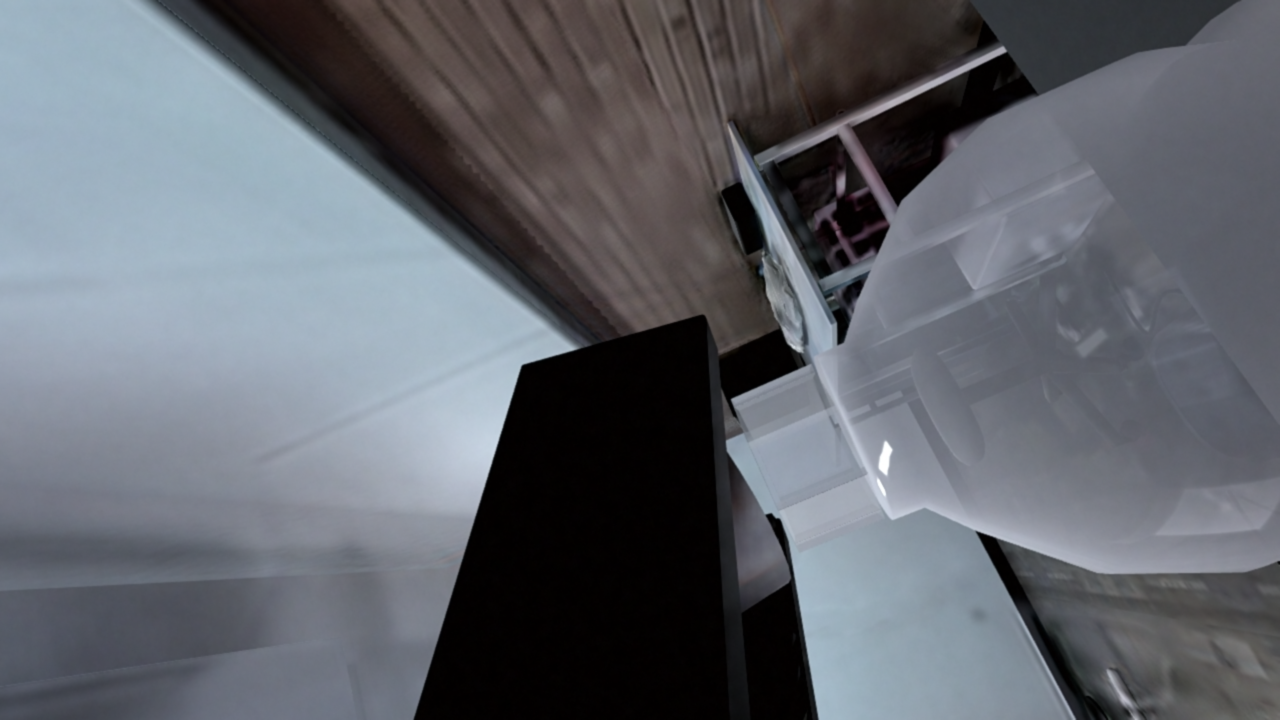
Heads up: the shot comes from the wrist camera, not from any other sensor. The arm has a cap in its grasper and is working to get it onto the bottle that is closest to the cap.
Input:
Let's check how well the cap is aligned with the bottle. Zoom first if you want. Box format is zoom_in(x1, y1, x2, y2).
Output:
zoom_in(520, 250, 900, 630)
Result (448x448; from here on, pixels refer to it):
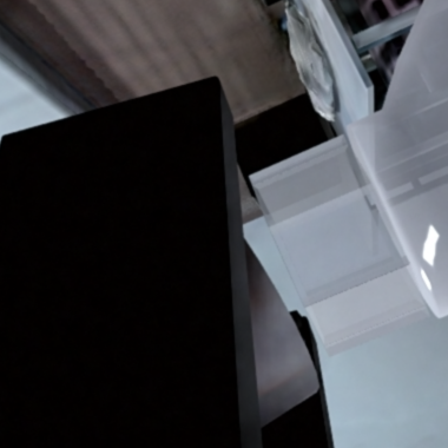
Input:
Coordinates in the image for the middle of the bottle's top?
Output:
[289, 262]
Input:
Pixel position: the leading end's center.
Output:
[248, 280]
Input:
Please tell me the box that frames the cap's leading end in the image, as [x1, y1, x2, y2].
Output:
[185, 173, 319, 392]
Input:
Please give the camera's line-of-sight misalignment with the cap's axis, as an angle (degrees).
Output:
81.9
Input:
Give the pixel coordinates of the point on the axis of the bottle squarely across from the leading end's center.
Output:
[250, 278]
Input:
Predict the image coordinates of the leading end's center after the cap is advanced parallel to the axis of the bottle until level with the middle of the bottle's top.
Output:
[288, 263]
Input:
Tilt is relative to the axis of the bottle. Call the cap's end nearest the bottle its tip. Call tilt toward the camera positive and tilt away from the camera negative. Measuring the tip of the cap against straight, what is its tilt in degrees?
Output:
-13.6°
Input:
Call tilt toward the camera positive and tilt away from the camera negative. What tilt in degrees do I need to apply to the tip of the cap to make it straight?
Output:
+13.6°
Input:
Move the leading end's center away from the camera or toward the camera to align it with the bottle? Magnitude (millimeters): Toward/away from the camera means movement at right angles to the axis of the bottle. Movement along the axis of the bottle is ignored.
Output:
Can't tell exactly from this view: somewhere between 2 mm away and 18 mm away. I'd look again from closer, or from another side.
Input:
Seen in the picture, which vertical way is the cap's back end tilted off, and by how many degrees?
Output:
Down, 7.7°
